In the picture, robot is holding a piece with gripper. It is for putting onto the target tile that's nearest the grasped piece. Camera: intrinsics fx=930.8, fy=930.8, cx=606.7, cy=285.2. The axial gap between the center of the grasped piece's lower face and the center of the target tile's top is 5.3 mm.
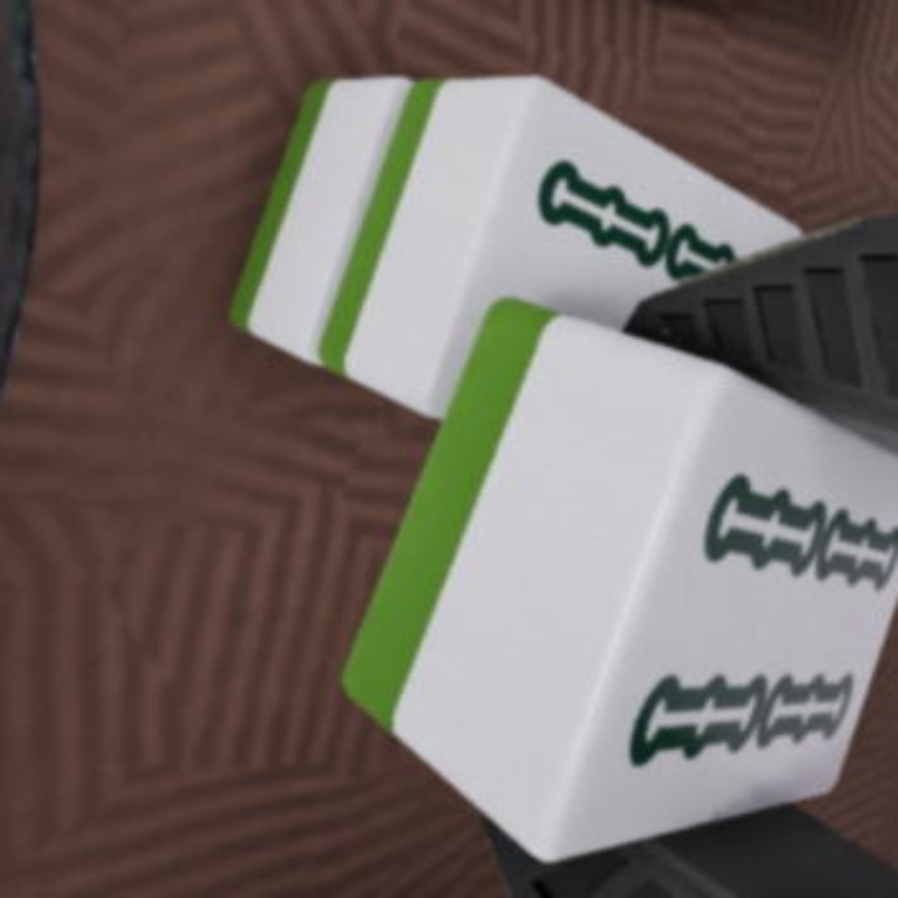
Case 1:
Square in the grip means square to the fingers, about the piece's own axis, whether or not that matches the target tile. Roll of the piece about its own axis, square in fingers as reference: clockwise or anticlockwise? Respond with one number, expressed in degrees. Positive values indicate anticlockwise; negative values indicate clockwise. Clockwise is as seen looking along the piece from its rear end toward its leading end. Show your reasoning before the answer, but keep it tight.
Across its leading end, its midline runs from (522, 686) to (645, 358)
Square in the fingers, that would run from (521, 686) to (646, 359)
So it's rolled about 1° anticlockwise
Answer: 1

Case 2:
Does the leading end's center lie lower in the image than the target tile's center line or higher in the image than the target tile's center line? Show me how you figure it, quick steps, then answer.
Leading end at (585, 519), target tile at (647, 308)
Gap along the axis ≈ 5.3 mm
Pushed straight on, it lands at (554, 503)
Its miss has a component of 215.2 px toward the bottom of the picture
Scale that way ≈ 9.06 px/mm
Offset = 215.2 / 9.06 = 23.8 mm
Answer: lower

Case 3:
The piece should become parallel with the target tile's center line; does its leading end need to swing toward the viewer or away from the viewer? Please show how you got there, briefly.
If it were straight, the piece would be seen about 45° from end-on
It's seen about 54° from end-on
Its rear end leans 54 - 45 = 9° away from the viewer, so its leading end points toward the viewer
Answer: away

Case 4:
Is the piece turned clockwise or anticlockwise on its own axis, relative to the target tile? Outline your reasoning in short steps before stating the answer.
Across its leading end, its midline runs from (522, 686) to (645, 358)
Matched to the target tile, that would run from (527, 686) to (640, 356)
So it's rolled about 3° clockwise
Answer: clockwise

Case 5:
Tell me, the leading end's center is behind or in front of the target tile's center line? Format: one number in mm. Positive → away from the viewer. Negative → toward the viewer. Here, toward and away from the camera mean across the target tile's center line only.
-3.3

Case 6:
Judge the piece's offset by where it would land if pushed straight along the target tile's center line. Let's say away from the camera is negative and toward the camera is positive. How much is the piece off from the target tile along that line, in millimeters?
+3.3 mm
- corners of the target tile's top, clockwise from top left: (534, 65), (813, 231), (733, 491), (414, 416)
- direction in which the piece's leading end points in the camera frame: [-0.73, -0.21, 0.65]
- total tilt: 9 degrees
